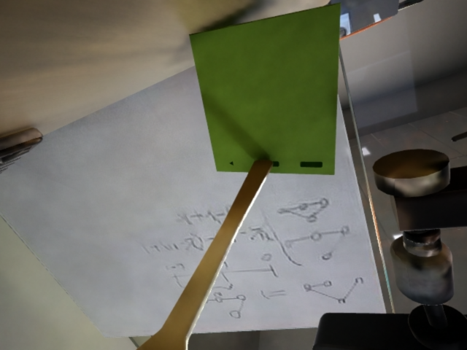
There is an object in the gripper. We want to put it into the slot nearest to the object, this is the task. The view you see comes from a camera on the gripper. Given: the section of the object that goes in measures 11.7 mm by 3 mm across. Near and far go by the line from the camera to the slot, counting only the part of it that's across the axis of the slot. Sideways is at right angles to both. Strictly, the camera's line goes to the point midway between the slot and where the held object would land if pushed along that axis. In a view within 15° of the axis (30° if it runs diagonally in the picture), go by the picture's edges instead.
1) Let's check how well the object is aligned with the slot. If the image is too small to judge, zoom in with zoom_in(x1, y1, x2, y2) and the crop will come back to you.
zoom_in(220, 130, 320, 230)
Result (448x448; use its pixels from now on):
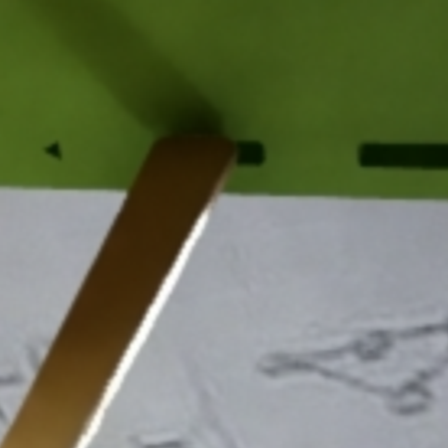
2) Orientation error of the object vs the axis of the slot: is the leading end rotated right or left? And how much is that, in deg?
left, 1 degree
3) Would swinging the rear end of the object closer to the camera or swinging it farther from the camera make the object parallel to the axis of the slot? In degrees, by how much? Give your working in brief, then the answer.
If it were straight, the object would be seen about 29° from end-on
It's seen about 30° from end-on
Its rear end leans 30 - 29 = 1° farther from the camera, so its leading end points closer to the camera
=> closer, 1 degree
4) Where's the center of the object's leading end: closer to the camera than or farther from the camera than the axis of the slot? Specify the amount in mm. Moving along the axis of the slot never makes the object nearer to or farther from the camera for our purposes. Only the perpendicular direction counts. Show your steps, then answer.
Leading end at [199, 143], slot at [219, 152]
Gap along the axis ≈ 1.2 mm
Pushed straight in, it lands at [201, 139]
Its miss has a component of 3.1 px closer to the camera
Scale that way ≈ 6.46 px/mm
Offset = 3.1 / 6.46 = 0.5 mm
=> closer, 0.5 mm
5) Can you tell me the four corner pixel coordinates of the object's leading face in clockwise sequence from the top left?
[160, 131], [237, 134], [239, 154], [161, 151]
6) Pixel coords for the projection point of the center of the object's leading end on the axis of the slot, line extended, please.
[217, 156]
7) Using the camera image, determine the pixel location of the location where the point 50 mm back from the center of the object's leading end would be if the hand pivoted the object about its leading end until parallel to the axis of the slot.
[76, 359]
